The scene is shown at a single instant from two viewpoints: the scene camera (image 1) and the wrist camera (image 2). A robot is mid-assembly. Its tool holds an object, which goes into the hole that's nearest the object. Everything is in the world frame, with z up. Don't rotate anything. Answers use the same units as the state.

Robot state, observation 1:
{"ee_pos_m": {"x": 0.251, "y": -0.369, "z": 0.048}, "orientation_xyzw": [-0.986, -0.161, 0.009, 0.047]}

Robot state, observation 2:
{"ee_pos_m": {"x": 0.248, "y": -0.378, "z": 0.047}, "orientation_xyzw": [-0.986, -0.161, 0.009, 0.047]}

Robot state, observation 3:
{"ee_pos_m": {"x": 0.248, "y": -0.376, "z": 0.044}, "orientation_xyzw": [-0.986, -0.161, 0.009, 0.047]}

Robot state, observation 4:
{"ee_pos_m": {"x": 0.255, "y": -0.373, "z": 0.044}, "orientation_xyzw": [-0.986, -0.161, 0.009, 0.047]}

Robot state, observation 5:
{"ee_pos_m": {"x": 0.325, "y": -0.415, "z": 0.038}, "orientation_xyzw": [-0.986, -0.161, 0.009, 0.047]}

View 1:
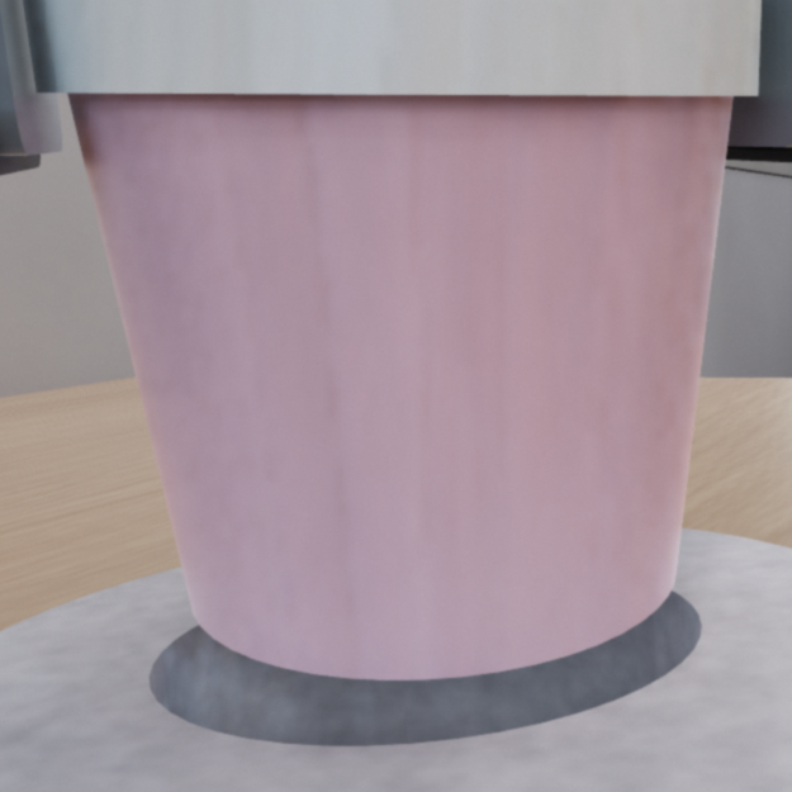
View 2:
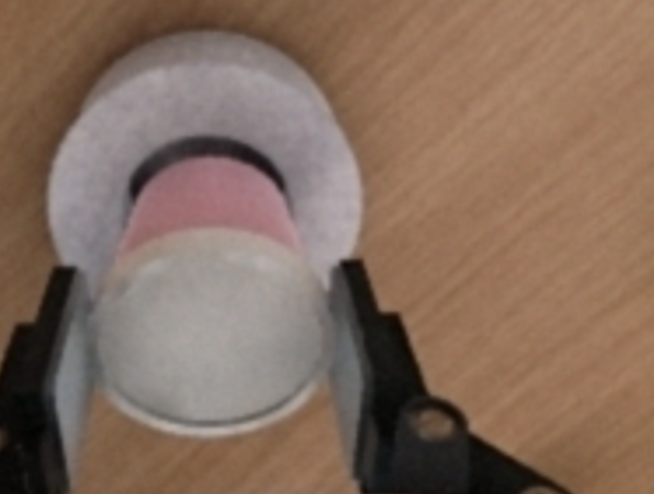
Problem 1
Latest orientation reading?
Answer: [-0.986, -0.161, 0.009, 0.047]
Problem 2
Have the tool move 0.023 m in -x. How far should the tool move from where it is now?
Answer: {"x": -0.023, "y": 0.000, "z": 0.000}
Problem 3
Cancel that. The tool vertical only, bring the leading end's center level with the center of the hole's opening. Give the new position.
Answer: {"x": 0.325, "y": -0.415, "z": 0.032}
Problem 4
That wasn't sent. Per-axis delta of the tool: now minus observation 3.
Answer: {"x": 0.077, "y": -0.039, "z": -0.006}
